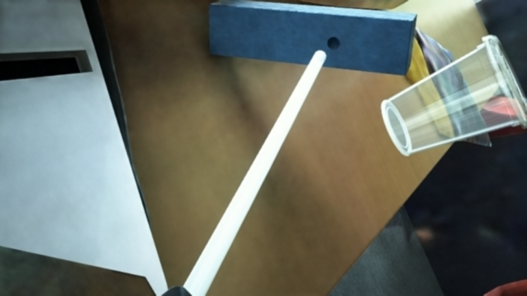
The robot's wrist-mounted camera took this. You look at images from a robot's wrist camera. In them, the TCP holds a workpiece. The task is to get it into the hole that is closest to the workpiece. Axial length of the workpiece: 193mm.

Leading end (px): (320,56)
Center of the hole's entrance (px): (333,43)
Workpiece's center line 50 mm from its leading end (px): (295,101)
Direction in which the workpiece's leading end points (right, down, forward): [0.28, -0.51, 0.81]
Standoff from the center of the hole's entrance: 28.2 mm
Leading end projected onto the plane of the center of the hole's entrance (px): (333,44)
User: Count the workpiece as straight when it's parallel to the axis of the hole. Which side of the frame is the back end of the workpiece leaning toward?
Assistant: Right
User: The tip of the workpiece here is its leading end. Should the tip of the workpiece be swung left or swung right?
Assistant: It should be swung right.
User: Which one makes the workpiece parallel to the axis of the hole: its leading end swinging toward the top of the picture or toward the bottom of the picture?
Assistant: Down
